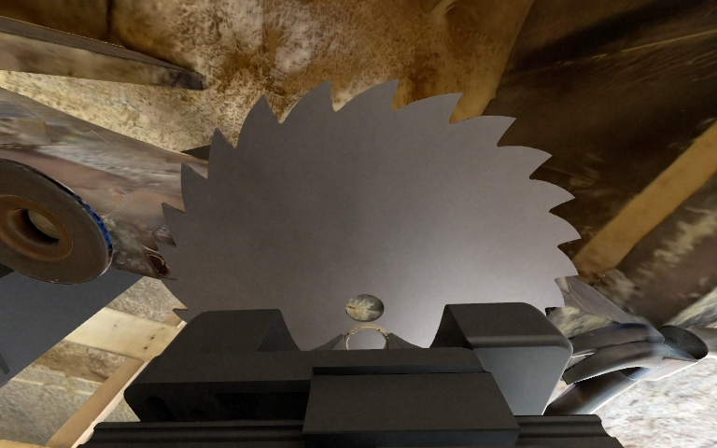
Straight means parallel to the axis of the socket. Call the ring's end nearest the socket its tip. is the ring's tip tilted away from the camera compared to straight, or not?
yes

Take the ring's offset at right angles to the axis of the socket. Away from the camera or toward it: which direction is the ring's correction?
Away from the camera.

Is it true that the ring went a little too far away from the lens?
No

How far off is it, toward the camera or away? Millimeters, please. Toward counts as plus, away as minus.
+3 mm
